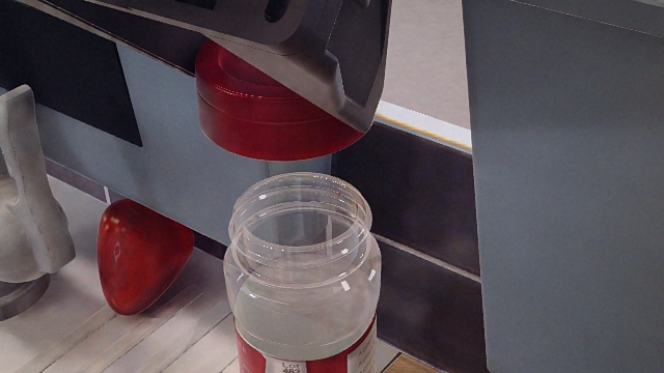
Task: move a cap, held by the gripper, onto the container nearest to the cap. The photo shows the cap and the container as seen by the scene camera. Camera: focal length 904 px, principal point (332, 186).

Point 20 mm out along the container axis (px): (295, 147)
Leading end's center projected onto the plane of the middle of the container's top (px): (292, 209)
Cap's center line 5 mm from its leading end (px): (286, 96)
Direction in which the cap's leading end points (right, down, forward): [0.01, 0.82, 0.57]

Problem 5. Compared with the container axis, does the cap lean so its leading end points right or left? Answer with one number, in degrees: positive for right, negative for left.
-1
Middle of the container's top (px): (299, 208)
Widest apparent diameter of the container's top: 135 px
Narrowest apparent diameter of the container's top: 79 px
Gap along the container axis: 30.1 mm
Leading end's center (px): (287, 113)
